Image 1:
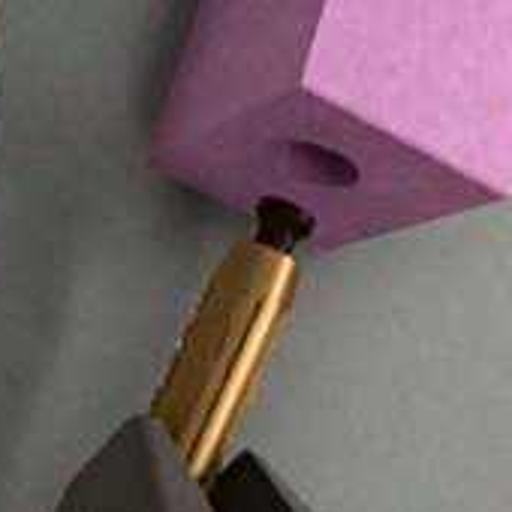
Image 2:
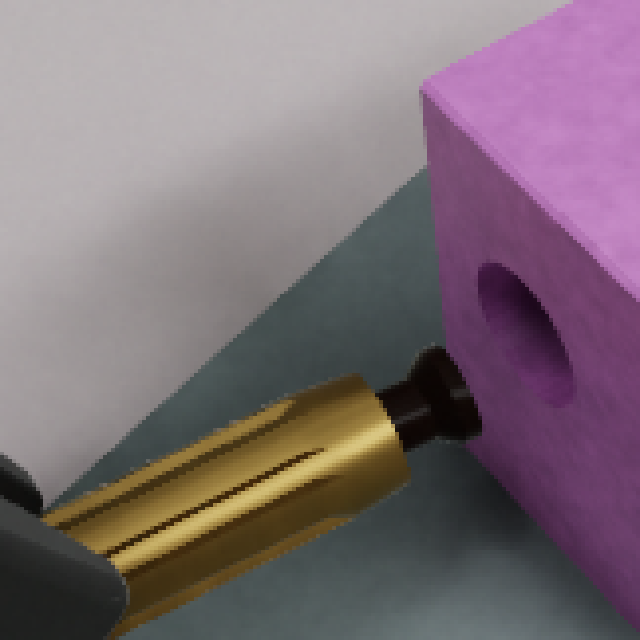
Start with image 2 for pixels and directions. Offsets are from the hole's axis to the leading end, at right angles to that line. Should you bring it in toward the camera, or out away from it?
In toward the camera
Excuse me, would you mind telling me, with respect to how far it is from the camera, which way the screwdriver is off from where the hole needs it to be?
Too far from the camera
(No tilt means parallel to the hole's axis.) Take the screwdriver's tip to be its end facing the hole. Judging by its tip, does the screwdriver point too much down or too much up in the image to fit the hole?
down
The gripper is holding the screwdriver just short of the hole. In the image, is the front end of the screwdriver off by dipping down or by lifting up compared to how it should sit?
down
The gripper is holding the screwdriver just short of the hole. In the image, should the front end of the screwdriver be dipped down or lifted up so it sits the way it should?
up
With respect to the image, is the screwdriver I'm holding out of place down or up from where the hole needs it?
down
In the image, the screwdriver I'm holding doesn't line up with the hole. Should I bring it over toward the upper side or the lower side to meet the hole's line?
upper
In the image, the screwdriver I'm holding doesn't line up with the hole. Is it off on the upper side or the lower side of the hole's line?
lower
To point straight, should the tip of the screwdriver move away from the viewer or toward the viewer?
away
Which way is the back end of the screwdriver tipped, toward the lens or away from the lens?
Away from the lens
